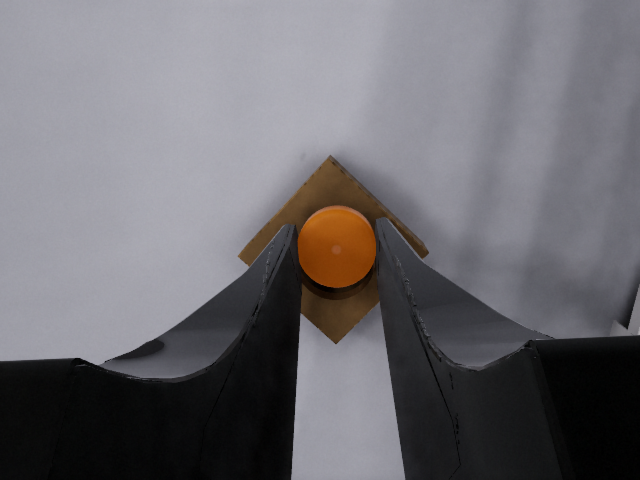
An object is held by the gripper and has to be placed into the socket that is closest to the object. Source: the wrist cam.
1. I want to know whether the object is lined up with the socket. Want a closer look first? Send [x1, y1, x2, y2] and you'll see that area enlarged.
[210, 140, 430, 360]
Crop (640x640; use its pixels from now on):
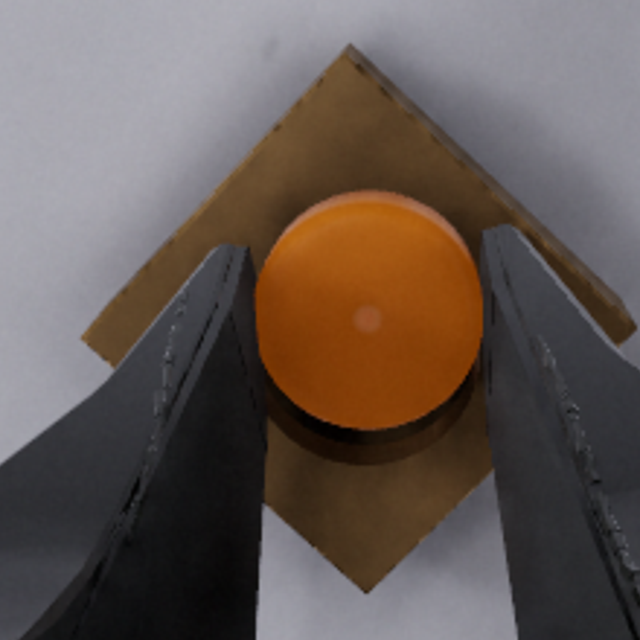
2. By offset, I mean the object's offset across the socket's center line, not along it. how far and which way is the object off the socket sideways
0.7 mm right
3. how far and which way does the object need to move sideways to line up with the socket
0.7 mm left
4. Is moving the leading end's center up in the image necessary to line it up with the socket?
No
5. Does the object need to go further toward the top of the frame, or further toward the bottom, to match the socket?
Further toward the bottom
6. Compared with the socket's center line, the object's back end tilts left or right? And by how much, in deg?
0°
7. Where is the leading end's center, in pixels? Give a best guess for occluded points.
(370, 300)
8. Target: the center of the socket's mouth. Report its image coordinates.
(363, 355)
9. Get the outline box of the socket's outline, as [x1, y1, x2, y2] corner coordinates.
[248, 241, 479, 465]
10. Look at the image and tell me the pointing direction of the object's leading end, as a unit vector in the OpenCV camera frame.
[0.06, -0.15, 0.99]
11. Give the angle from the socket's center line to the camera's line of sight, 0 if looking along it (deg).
15°
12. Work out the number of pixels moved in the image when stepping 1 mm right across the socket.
10.1
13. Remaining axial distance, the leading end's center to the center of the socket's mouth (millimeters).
Can't tell exactly when looking along the axis: about 0 to 12 mm. A side view would help.
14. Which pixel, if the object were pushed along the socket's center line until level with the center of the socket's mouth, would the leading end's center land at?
(371, 289)
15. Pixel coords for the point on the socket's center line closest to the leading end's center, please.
(362, 367)
